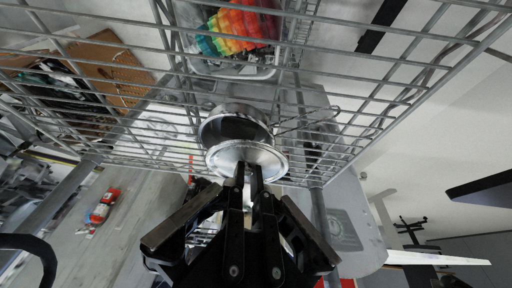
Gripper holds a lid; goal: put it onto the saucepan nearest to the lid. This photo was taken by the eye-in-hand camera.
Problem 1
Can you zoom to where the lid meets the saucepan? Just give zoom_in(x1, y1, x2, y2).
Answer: zoom_in(190, 80, 370, 260)
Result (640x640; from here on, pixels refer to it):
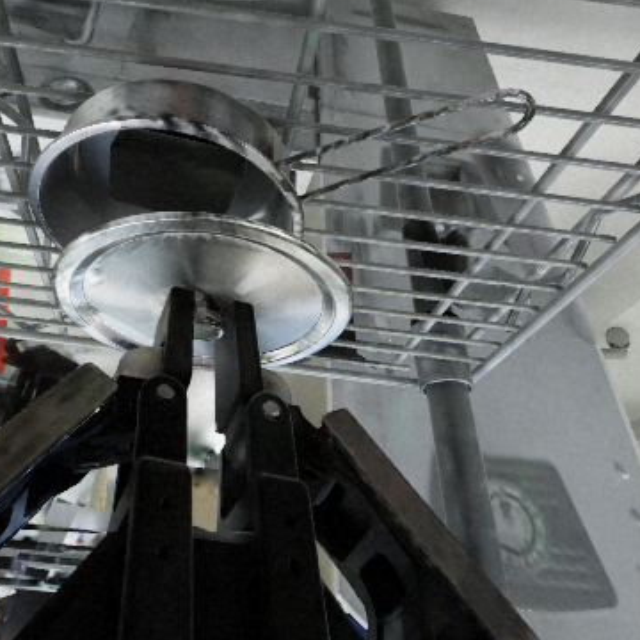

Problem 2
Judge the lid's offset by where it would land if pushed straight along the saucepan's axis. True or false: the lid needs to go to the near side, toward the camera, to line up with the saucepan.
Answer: True

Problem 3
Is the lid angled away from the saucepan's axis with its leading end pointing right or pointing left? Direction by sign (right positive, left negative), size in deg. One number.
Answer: -1
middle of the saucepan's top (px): (166, 226)
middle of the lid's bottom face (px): (203, 304)
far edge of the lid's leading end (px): (188, 363)
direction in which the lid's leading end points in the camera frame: [0.06, -0.78, 0.62]
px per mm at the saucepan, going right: 2.8
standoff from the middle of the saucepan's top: 27.0 mm
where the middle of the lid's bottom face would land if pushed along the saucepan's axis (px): (211, 241)
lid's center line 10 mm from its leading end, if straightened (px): (199, 330)
